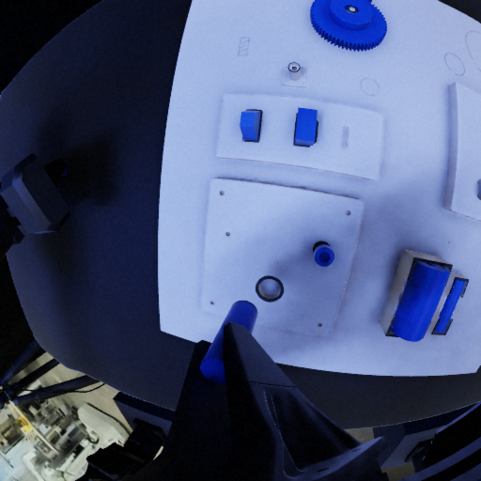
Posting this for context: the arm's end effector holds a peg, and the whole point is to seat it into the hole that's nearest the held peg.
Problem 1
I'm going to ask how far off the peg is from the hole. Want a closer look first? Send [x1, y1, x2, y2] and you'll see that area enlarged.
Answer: [160, 230, 350, 420]
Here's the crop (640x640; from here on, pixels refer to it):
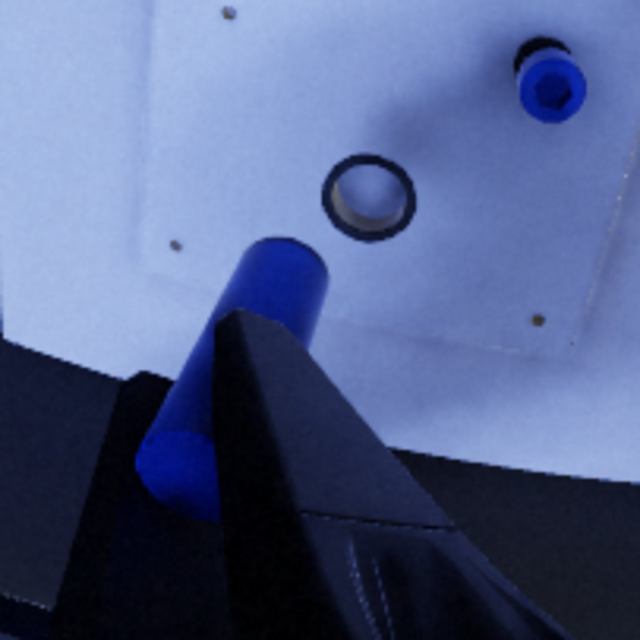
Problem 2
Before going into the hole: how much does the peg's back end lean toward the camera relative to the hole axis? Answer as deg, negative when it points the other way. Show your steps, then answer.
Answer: If it were straight, the peg would be seen about 33° from end-on
It's seen about 34° from end-on
Its back end leans 34 - 33 = 1° away from the camera, so its leading end points toward the camera
=> -1
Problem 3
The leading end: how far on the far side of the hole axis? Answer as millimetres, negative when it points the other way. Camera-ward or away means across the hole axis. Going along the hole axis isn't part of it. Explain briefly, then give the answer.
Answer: Leading end at (283, 275), hole at (369, 199)
Gap along the axis ≈ 46.5 mm
Pushed straight in, it lands at (331, 171)
Its miss has a component of 13.8 px toward the camera
Scale that way ≈ 4.0 px/mm
Offset = 13.8 / 4.0 = 3.4 mm
=> -3.4
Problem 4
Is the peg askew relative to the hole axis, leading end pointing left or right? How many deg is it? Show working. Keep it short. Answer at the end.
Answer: Leading end at (283, 275)
30 mm back along its center line: (238, 383)
If it were straight, that would be at (234, 379)
The difference has a component of 4.3 px right
At about 7.11 px/mm, that's 4.3 / 7.11 = 0.6 mm
Its back end leans asin(0.6 / 30) = 1° that way, so its leading end points left
=> left, 1°
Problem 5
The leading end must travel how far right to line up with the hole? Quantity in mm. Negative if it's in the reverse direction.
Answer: +10.3
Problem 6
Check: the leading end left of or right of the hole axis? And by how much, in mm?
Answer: left, 10.3 mm
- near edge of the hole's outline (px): (381, 167)
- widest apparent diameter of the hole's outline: 75 px
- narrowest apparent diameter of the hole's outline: 67 px
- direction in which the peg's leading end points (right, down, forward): [0.23, -0.25, 0.94]
